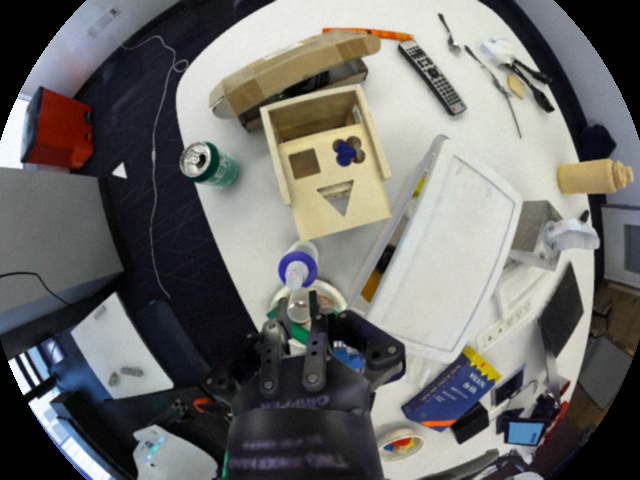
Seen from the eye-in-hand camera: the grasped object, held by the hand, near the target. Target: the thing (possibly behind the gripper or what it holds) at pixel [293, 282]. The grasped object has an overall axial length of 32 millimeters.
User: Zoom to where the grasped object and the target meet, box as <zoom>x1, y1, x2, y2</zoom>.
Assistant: <zoom>260, 250, 360, 350</zoom>
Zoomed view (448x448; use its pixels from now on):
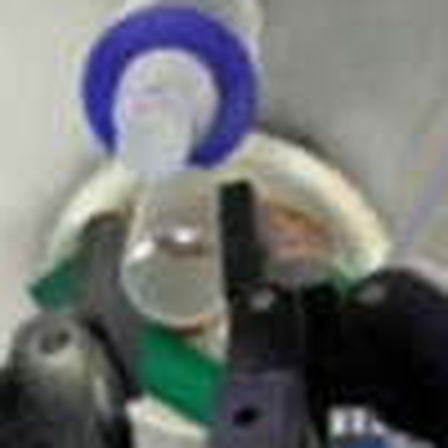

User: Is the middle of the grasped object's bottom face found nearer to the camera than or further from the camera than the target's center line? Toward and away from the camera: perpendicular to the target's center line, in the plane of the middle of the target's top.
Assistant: further

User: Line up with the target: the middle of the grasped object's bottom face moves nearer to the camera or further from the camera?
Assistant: nearer

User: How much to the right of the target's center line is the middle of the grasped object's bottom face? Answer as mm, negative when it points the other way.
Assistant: 13

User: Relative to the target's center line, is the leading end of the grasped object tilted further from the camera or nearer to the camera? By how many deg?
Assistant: nearer, 2°

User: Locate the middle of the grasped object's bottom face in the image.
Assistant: (190, 215)

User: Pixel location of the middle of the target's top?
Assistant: (151, 147)

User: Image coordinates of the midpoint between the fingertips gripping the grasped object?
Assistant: (182, 235)

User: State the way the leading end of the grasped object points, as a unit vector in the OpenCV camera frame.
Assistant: [0.00, -0.14, 0.99]

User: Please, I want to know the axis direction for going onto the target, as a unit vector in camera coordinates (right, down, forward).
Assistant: [0.00, -0.11, 0.99]

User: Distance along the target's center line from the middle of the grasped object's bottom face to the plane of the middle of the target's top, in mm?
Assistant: Unclear at this size: probably 5 to 30 mm. A closer look would help.

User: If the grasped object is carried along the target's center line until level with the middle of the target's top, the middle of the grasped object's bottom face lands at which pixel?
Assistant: (195, 189)
